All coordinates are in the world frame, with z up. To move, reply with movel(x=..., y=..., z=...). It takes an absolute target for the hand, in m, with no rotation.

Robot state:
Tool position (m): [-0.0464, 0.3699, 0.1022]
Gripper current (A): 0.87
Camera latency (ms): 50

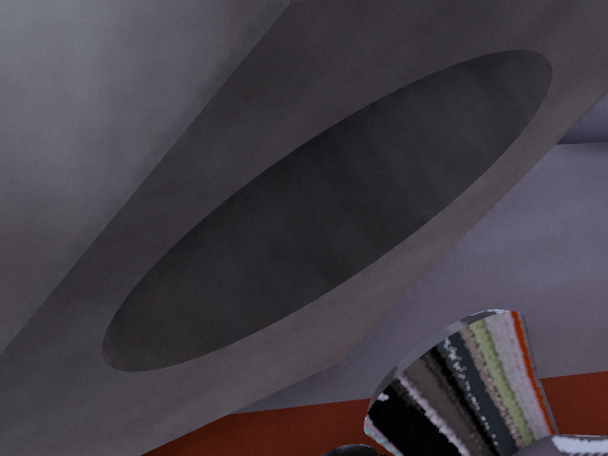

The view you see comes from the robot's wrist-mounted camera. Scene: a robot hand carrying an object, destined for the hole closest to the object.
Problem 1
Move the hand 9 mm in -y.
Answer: movel(x=-0.0464, y=0.3609, z=0.1022)
